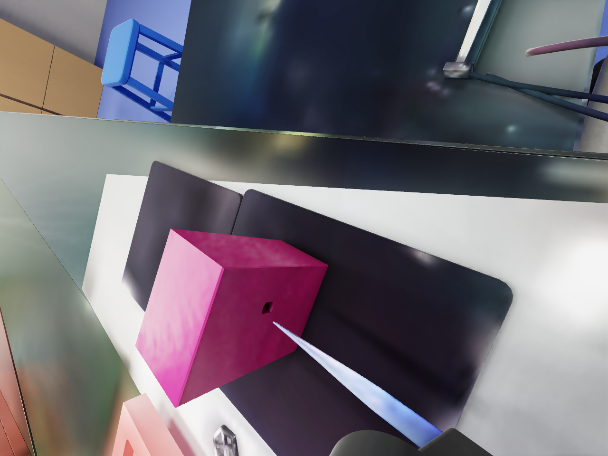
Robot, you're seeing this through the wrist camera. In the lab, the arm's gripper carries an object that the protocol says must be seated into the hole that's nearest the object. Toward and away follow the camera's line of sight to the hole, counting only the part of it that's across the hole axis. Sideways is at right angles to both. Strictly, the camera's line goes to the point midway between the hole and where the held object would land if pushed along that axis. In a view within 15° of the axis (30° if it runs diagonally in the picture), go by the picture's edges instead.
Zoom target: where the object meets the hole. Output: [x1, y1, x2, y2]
[200, 280, 320, 400]
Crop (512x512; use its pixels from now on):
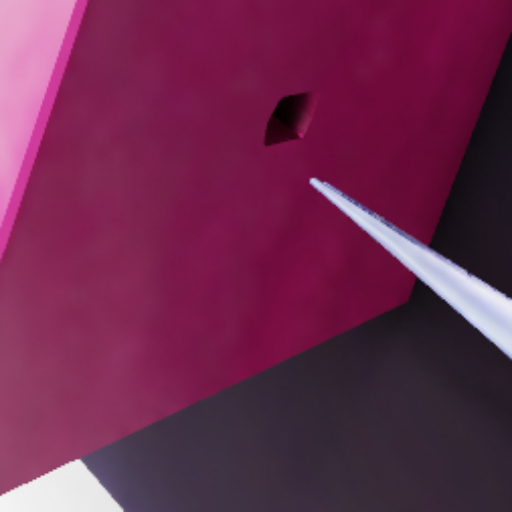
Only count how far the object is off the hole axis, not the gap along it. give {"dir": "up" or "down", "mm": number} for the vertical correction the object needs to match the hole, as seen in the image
{"dir": "up", "mm": 3.4}
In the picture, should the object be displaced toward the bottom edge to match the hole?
No
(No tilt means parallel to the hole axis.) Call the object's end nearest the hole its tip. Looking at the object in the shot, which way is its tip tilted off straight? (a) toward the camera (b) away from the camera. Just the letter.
a
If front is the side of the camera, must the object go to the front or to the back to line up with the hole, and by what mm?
To the back, 4.0 mm.
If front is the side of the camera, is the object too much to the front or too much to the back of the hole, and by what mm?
Too much to the front, 4.0 mm.
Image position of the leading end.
(318, 182)
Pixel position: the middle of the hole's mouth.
(291, 118)
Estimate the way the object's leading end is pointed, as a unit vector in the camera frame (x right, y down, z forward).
[-0.81, -0.42, 0.42]
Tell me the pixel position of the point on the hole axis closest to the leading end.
(353, 165)
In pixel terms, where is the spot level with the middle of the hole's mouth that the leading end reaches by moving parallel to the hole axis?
(255, 132)
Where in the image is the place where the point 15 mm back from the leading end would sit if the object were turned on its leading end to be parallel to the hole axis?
(427, 269)
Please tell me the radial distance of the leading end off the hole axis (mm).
5.3
